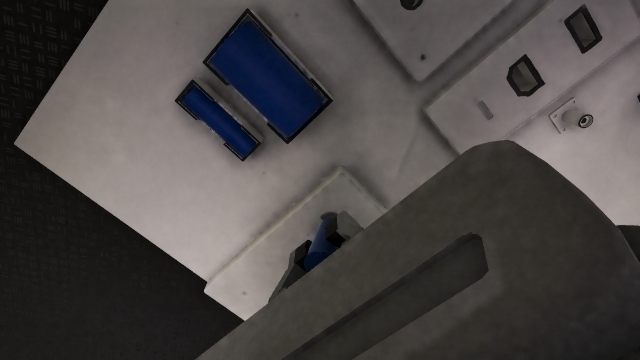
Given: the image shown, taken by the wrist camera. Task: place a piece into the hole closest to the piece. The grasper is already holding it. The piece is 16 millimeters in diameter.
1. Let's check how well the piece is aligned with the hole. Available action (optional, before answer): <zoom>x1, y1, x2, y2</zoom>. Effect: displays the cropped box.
<zoom>260, 160, 410, 310</zoom>
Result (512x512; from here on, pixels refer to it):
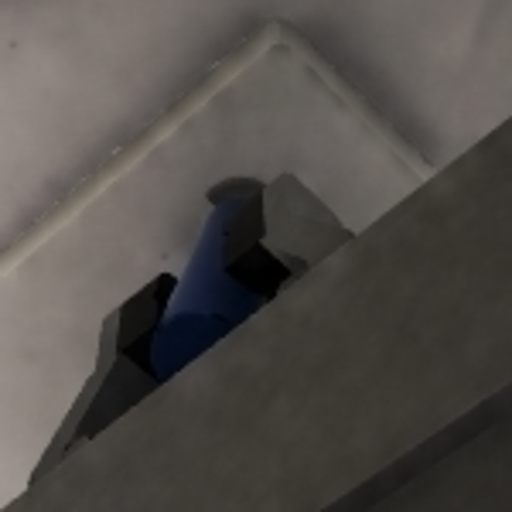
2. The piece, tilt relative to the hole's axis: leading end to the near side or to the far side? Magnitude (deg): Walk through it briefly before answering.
Leading end at (243, 235)
30 mm back along its center line: (219, 303)
If it were straight, that would be at (247, 331)
The difference has a component of 25.8 px to the near side
At about 4.79 px/mm, that's 25.8 / 4.79 = 5.4 mm
Its back end leans asin(5.4 / 30) = 10° that way, so its leading end points to the far side
Final answer: 10° to the far side
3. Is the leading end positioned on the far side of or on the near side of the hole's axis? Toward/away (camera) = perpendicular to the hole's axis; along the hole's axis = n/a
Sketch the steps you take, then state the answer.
Leading end at (243, 235), hole at (240, 212)
Gap along the axis ≈ 11.5 mm
Pushed straight in, it lands at (241, 205)
Its miss has a component of 7.5 px to the near side
Scale that way ≈ 4.13 px/mm
Offset = 7.5 / 4.13 = 1.8 mm
Final answer: Near side
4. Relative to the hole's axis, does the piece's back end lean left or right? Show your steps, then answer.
Leading end at (243, 235)
30 mm back along its center line: (219, 303)
If it were straight, that would be at (247, 331)
The difference has a component of 27.0 px left
At about 5.84 px/mm, that's 27.0 / 5.84 = 4.6 mm
Its back end leans asin(4.6 / 30) = 9° that way, so its leading end points right
Final answer: Left
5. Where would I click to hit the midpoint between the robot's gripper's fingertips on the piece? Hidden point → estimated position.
(223, 263)
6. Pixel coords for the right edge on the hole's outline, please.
(281, 211)
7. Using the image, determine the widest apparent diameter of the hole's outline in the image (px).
80
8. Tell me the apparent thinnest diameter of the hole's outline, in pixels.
69
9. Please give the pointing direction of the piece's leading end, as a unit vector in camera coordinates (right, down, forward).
[0.17, -0.23, 0.96]
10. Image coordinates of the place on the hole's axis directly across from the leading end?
(242, 243)
